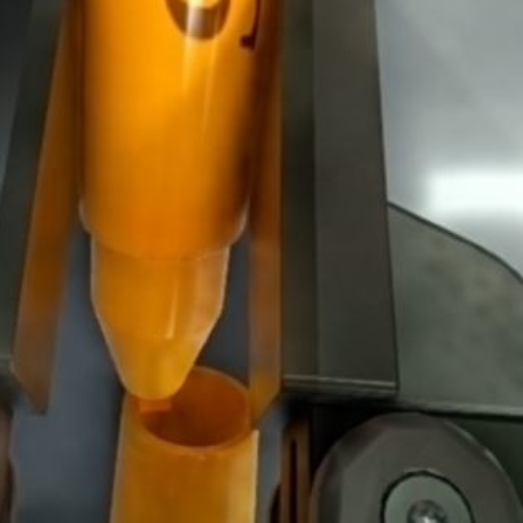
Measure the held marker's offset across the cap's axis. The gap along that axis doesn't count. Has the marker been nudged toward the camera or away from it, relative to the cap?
Toward it
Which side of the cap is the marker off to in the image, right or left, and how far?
Left, 4 mm
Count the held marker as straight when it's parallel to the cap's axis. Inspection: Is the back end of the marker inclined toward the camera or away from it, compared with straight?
The back end is inclined 5° toward the camera.
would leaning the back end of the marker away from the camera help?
yes
